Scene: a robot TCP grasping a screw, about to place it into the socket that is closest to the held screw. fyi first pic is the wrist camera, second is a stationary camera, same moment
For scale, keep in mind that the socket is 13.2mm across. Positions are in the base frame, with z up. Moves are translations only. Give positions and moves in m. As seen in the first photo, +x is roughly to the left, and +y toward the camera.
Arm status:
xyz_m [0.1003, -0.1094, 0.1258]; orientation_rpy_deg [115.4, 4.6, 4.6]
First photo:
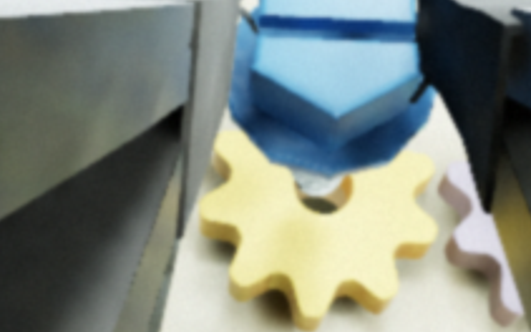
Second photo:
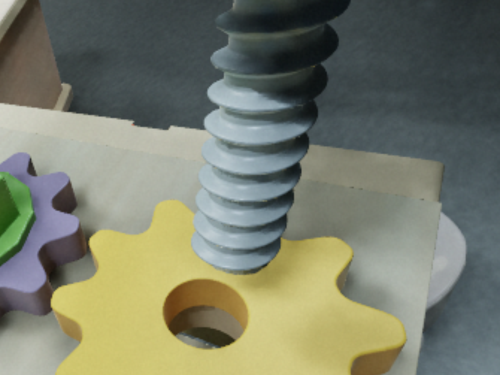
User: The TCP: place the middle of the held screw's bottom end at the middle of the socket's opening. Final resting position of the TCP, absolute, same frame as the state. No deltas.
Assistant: [0.0978, -0.1133, 0.1128]
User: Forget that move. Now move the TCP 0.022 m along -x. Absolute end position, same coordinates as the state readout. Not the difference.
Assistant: [0.0783, -0.1094, 0.1258]
